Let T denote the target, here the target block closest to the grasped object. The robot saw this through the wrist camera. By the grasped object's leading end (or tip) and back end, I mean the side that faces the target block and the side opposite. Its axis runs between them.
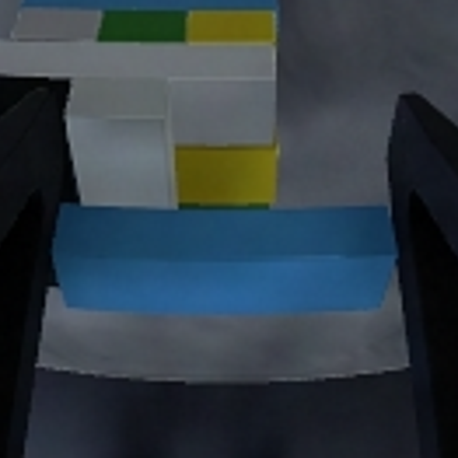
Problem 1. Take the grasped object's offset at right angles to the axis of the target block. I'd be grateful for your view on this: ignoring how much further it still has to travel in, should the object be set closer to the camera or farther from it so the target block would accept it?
farther
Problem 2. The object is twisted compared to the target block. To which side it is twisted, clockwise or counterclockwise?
Clockwise
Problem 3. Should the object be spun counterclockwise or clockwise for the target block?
Counterclockwise
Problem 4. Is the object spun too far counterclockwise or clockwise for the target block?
Clockwise
